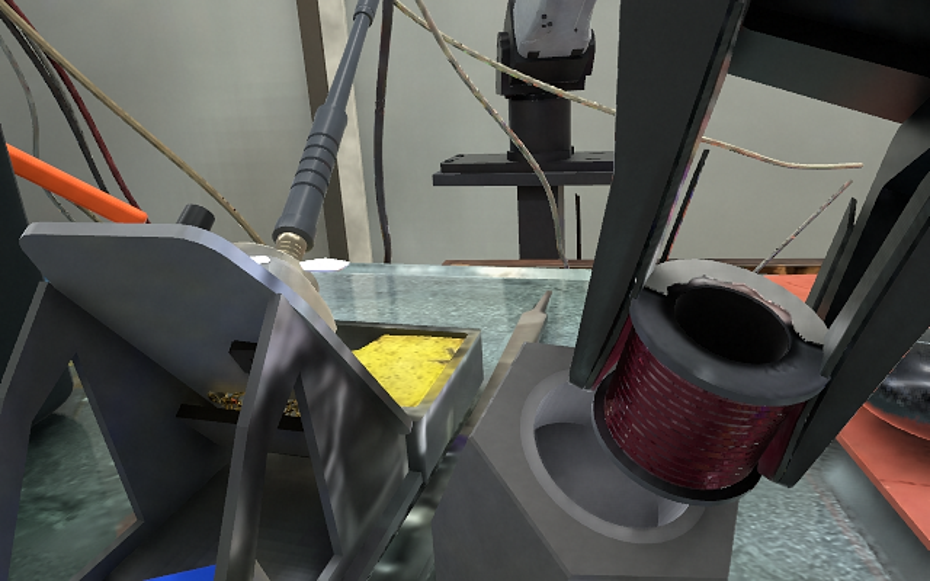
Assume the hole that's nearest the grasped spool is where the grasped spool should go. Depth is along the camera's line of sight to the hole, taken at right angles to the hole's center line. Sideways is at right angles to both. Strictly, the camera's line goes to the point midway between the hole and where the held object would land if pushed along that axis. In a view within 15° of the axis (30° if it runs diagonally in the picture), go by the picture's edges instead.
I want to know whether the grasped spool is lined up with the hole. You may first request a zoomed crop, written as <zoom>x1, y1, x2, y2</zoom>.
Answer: <zoom>460, 111, 930, 581</zoom>
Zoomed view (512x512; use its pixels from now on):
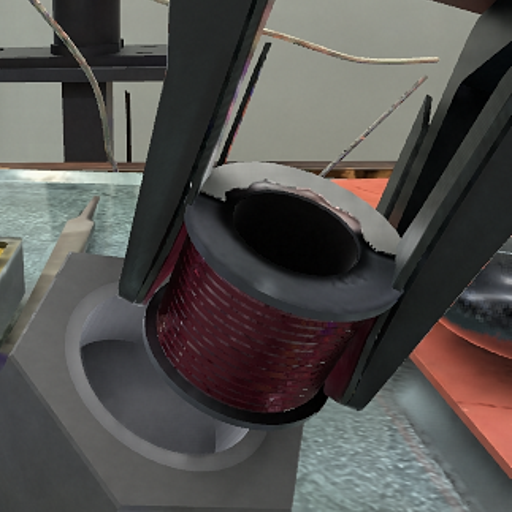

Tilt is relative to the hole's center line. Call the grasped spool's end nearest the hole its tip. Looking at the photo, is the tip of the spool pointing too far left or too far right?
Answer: It's pointing too far right.

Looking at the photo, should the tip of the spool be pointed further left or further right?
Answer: It should be pointed further left.
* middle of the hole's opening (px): [168, 365]
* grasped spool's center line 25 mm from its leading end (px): [292, 235]
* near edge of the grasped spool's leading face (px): [192, 405]
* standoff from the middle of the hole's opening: 9.4 mm
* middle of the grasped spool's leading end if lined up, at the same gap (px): [191, 334]
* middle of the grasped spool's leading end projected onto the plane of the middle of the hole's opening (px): [209, 377]
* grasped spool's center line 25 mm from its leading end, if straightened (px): [317, 246]
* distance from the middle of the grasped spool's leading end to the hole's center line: 7.4 mm
